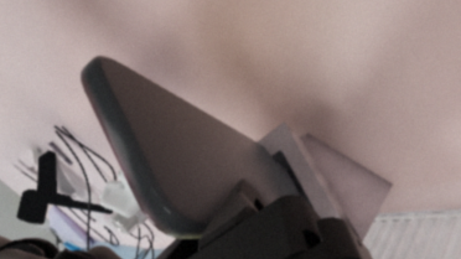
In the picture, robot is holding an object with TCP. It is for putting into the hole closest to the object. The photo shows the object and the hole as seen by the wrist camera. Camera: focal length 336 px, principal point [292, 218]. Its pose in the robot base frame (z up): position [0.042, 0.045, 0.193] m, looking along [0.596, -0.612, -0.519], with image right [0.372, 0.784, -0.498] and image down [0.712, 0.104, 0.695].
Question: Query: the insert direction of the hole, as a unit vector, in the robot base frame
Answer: [0.82, -0.22, -0.53]
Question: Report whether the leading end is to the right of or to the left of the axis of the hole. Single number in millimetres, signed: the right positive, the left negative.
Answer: -6.8
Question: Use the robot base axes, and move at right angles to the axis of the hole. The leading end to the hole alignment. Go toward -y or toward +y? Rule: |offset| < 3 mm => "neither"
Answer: +y
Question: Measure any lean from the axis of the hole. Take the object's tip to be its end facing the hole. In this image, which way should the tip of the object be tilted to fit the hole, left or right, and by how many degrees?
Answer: Right, 4 degrees
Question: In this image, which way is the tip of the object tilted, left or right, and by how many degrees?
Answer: Left, 4 degrees
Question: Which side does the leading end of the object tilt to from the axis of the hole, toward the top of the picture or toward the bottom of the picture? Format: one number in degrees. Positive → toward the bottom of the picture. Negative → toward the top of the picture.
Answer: -10
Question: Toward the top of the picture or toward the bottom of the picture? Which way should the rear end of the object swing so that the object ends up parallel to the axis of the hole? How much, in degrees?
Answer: up, 10°
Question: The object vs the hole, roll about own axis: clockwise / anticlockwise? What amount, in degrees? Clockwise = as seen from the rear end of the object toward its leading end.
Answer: clockwise, 1°
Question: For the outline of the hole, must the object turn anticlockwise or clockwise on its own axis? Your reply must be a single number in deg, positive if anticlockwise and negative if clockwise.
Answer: 1
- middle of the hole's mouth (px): [295, 190]
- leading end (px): [284, 189]
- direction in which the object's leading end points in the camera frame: [0.32, 0.03, 0.95]
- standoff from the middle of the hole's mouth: 6.2 mm
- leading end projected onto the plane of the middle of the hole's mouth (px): [287, 191]
